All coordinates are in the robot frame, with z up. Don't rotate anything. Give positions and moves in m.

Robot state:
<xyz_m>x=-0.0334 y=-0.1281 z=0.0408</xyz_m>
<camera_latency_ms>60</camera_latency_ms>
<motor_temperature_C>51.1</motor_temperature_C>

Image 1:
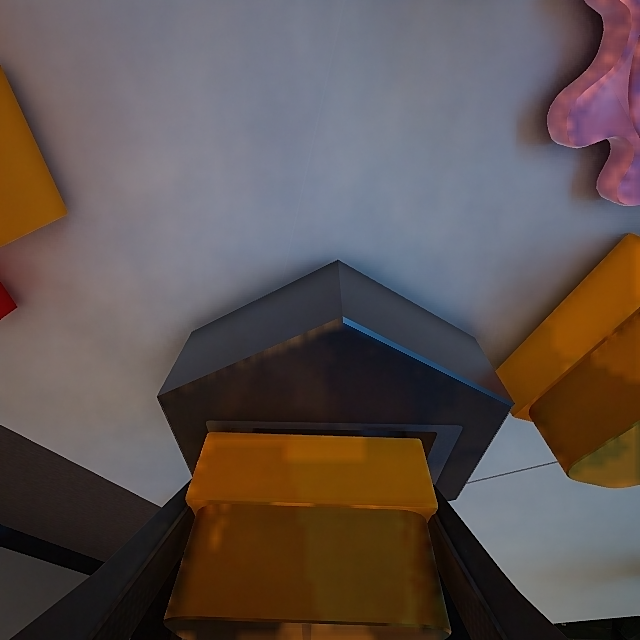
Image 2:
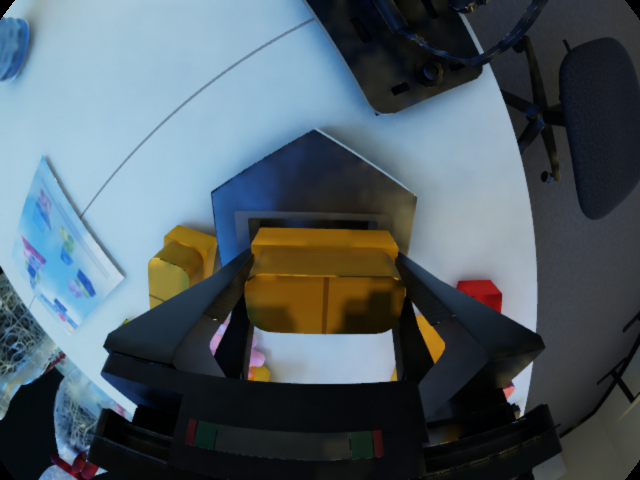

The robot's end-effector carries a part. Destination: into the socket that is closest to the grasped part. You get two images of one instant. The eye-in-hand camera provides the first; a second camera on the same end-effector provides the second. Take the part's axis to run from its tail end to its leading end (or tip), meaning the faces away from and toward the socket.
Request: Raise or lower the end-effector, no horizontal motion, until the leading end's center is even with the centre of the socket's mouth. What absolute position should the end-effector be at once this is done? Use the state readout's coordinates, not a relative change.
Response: x=-0.0334 y=-0.1281 z=0.0376
